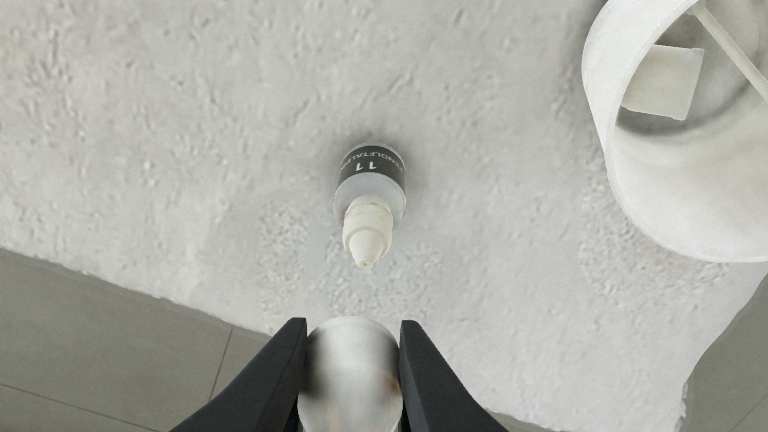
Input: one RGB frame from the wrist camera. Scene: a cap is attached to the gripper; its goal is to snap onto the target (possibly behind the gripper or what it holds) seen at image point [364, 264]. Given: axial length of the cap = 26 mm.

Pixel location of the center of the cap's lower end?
(350, 355)
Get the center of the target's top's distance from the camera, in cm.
14.8 cm
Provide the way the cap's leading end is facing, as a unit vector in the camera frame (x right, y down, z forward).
[-0.05, -0.40, 0.91]
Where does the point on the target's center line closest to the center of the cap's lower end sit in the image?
(350, 364)
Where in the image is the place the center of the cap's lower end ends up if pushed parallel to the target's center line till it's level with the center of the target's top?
(365, 256)
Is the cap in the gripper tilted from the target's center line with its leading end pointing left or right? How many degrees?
5° left
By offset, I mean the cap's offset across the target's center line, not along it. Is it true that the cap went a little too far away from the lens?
No
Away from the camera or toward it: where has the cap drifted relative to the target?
Toward it
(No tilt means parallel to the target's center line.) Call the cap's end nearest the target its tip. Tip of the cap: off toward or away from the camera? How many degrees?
Away, 7°
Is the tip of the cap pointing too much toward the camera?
No
